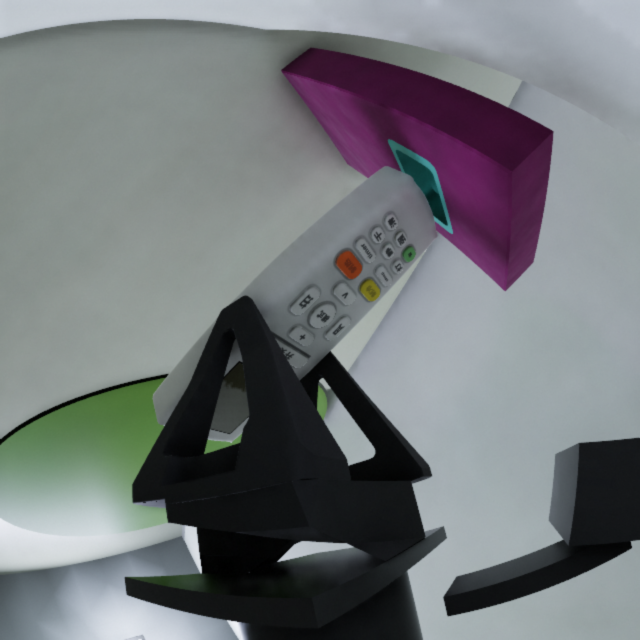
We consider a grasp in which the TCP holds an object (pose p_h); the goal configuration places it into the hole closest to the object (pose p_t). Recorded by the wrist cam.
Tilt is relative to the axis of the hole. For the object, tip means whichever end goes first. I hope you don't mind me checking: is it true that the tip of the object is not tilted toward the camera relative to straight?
Yes
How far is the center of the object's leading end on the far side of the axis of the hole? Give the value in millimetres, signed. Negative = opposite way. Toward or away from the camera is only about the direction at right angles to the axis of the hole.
0.9
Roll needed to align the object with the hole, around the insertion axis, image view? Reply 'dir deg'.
cw 9
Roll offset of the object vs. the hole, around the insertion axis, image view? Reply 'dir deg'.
ccw 9
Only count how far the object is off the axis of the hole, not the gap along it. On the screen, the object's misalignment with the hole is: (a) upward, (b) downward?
(b) downward
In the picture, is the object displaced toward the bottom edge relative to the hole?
Yes
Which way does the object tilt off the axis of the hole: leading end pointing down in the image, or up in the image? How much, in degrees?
up, 1 deg
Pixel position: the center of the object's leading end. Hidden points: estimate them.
[416, 198]
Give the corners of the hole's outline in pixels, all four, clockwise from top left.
[393, 147], [431, 170], [448, 227], [417, 203]
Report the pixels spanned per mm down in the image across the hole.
2.3
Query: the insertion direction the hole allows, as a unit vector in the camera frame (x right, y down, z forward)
[0.72, -0.67, -0.18]
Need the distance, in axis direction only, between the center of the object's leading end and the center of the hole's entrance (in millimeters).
5.0 mm
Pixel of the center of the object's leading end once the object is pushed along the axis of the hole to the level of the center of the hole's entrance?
[424, 191]
